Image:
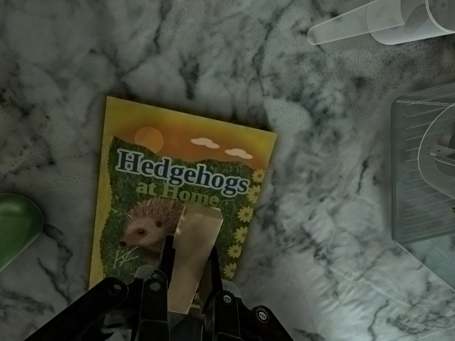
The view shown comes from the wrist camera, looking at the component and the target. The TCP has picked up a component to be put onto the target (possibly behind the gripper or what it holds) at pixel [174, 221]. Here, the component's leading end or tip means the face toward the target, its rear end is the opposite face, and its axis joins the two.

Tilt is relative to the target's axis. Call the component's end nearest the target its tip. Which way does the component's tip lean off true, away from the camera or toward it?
Away
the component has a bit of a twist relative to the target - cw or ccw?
cw
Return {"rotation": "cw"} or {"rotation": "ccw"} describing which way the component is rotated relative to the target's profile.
{"rotation": "cw"}
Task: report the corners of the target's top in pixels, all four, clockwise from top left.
(106, 95), (278, 133), (222, 311), (87, 294)
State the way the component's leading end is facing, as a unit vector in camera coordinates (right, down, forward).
[-0.09, -0.23, 0.97]
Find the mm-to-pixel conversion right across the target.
1.2
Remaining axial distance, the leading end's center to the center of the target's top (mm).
35.6 mm
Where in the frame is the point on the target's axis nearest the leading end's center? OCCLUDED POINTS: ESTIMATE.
(168, 249)
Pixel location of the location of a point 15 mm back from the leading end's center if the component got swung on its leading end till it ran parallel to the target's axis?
(185, 266)
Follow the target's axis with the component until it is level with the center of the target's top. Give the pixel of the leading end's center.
(189, 222)
